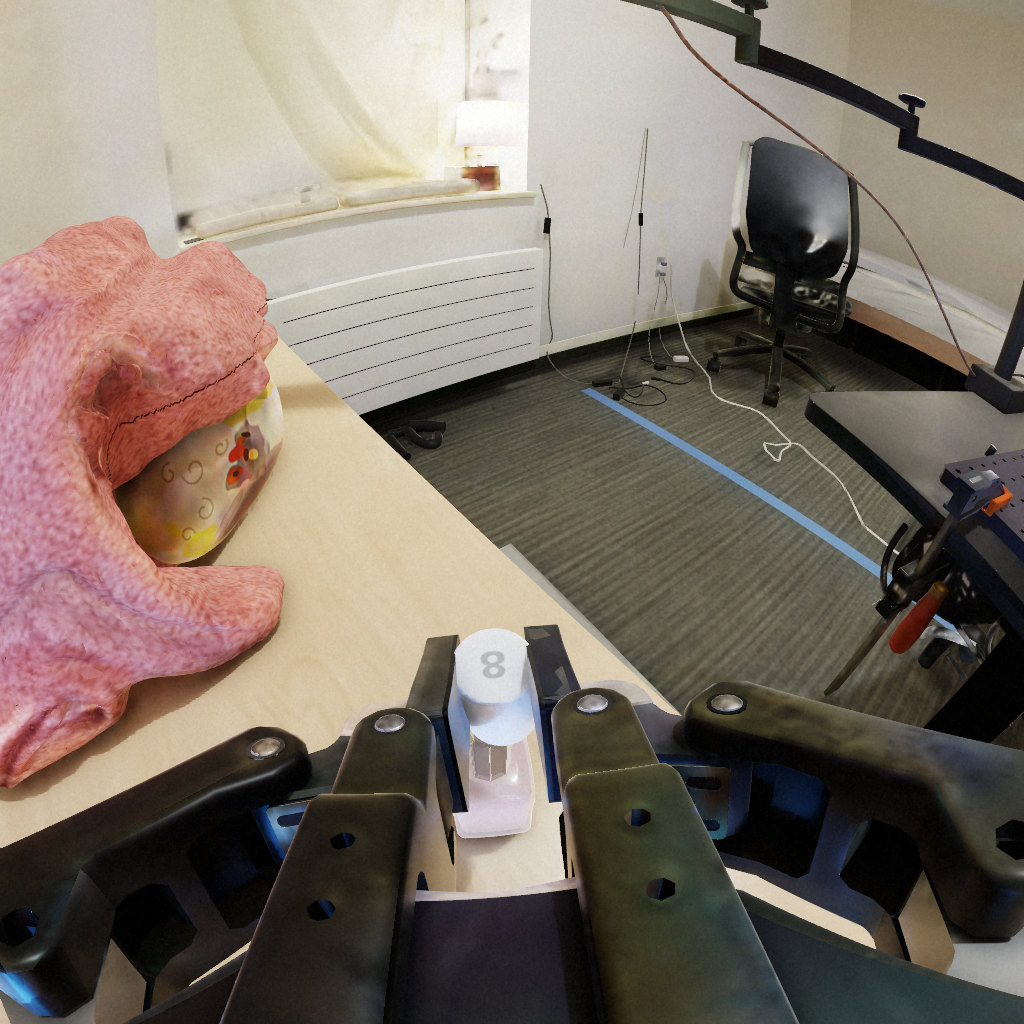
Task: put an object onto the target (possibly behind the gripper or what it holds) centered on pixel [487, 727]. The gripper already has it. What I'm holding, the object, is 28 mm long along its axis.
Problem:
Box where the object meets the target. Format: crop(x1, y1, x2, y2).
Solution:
crop(410, 610, 620, 820)
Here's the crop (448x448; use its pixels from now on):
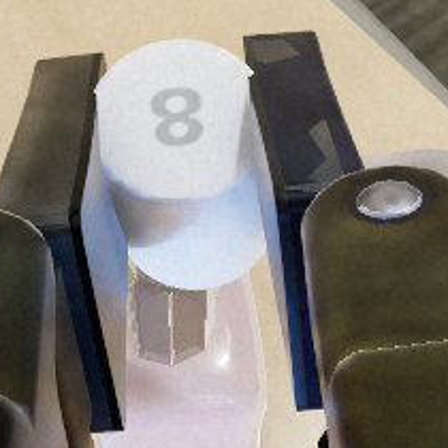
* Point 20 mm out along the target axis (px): (160,170)

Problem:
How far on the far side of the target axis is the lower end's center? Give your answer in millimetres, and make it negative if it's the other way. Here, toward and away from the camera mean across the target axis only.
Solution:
-4.1

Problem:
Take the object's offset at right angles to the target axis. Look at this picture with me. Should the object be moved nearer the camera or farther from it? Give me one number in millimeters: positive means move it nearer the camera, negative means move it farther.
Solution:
-4.1 mm
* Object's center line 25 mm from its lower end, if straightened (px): (196,91)

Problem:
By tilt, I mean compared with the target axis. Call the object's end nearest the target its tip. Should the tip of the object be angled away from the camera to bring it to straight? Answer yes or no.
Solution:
no

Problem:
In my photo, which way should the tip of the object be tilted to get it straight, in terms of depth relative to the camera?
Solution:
Toward the camera
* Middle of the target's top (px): (164,250)
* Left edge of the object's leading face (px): (118,219)
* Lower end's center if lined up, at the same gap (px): (161,187)
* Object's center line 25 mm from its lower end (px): (179,127)

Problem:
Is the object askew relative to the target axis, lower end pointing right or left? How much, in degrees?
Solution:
Right, 4°
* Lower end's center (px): (196,216)
